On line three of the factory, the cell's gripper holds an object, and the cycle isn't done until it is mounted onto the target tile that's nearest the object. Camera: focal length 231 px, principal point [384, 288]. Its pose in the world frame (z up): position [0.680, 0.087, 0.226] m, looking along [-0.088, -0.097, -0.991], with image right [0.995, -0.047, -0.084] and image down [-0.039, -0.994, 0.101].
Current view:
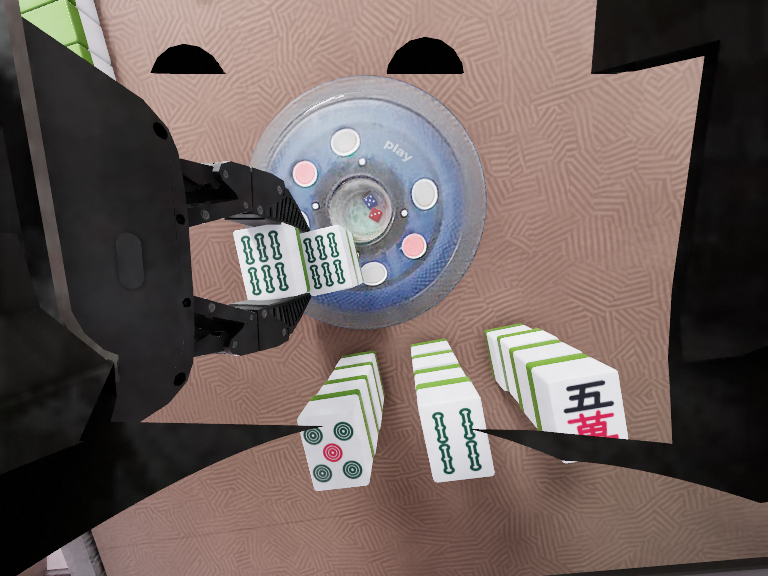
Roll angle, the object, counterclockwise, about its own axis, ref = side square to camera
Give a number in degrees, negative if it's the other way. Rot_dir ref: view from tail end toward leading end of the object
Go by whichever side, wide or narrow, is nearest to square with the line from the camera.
10
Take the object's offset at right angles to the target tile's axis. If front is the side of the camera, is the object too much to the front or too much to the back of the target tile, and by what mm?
Too much to the back, 31 mm.
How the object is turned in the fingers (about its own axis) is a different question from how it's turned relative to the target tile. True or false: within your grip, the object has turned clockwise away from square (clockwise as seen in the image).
False
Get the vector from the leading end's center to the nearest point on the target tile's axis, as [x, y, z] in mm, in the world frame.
[31.5, 0.4, 0.0]
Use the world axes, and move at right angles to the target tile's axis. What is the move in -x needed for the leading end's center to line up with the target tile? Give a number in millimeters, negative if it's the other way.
-32
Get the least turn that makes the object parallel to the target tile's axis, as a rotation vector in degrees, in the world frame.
[0, -1, 0]
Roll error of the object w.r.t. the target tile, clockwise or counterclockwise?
clockwise
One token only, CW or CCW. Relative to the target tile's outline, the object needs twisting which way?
CCW
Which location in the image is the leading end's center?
[283, 263]
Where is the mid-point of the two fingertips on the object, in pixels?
[296, 263]
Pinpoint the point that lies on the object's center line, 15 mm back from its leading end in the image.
[272, 263]
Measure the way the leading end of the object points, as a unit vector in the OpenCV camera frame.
[0.06, -0.10, 0.99]
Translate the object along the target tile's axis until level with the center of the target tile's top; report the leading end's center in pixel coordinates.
[285, 263]
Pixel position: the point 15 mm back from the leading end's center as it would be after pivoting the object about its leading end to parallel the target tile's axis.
[272, 263]
